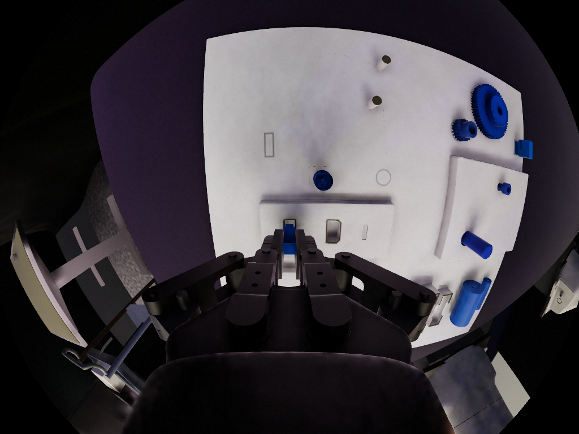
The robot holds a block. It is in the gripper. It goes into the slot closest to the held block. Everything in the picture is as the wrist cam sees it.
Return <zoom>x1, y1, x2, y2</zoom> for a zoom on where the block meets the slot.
<zoom>250, 180, 350, 280</zoom>
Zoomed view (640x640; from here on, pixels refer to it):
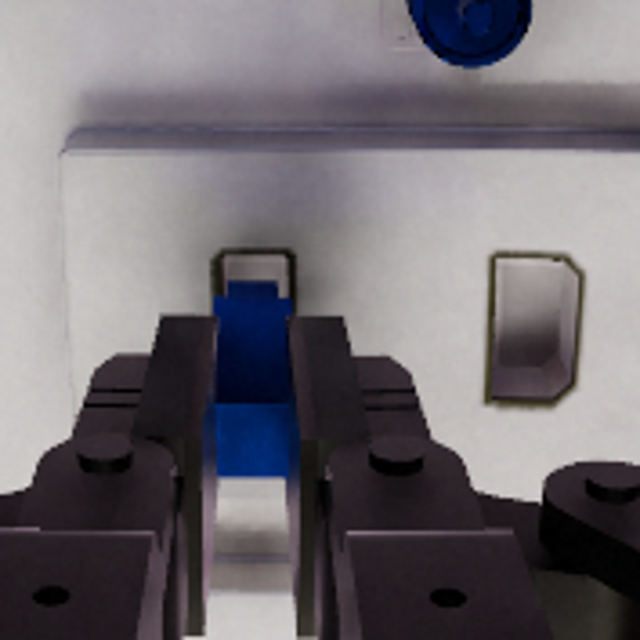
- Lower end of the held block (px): [254, 344]
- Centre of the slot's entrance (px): [255, 329]
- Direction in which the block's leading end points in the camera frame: [-0.01, -0.34, 0.94]
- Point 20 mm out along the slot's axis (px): [246, 391]
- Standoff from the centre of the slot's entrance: 3.9 mm
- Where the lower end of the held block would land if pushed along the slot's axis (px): [256, 333]
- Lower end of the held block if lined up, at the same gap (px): [254, 340]
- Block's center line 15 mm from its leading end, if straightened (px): [247, 392]

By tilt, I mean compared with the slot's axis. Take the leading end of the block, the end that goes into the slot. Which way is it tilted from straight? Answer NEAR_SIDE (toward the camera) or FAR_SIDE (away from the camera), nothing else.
NEAR_SIDE

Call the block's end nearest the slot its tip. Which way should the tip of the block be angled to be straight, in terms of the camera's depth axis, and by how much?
Away from the camera, 2°

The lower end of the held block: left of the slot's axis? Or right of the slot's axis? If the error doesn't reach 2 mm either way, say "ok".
ok

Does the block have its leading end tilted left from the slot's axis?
Yes

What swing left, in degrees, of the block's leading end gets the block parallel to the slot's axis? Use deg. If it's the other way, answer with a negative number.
-4
